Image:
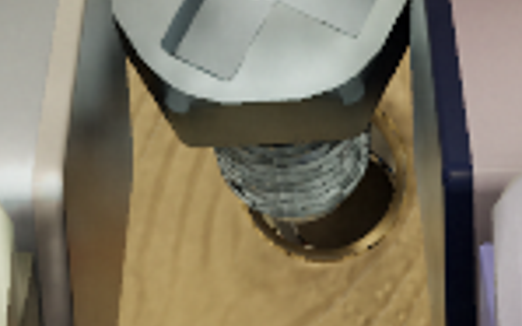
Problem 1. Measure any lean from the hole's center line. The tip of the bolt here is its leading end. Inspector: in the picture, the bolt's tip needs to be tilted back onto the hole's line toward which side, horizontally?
Left

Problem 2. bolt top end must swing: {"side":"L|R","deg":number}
{"side":"R","deg":2}

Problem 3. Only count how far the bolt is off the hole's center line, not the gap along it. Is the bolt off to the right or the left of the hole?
It's off to the left.

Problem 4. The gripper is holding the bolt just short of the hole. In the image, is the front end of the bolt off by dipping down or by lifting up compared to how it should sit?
down

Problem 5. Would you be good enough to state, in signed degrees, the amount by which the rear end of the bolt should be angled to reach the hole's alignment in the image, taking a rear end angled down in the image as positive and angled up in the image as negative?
+12°

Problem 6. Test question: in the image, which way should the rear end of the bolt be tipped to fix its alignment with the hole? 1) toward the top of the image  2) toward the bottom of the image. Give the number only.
2
